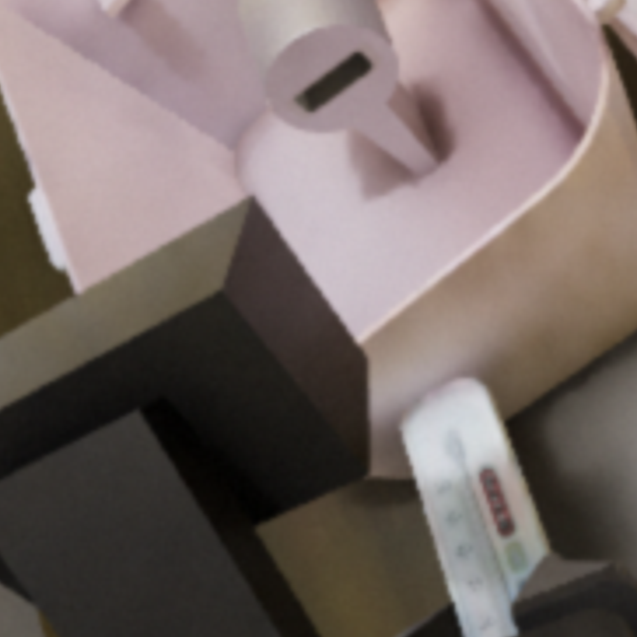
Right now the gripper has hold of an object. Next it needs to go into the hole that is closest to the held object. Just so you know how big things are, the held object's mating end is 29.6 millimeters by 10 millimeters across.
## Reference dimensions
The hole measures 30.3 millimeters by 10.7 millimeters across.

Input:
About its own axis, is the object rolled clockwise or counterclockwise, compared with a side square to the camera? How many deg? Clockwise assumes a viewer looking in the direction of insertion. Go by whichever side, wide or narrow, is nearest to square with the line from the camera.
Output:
counterclockwise, 13°
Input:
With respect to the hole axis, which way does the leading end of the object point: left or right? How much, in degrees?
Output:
0°
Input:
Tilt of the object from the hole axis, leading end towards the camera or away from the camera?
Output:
away
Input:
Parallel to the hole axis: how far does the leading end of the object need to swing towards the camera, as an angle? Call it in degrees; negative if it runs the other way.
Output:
10
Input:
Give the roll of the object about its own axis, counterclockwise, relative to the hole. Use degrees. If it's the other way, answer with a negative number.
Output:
-10
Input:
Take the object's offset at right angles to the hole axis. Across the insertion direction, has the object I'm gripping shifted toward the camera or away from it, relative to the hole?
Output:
It has shifted away from the camera.
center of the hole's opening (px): (333, 83)
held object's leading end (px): (440, 393)
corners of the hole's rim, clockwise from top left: (292, 99), (358, 49), (375, 66), (310, 114)
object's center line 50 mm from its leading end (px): (490, 539)
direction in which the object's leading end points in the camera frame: [-0.29, -0.85, 0.43]
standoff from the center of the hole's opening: 122.8 mm
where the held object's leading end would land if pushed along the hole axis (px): (336, 88)
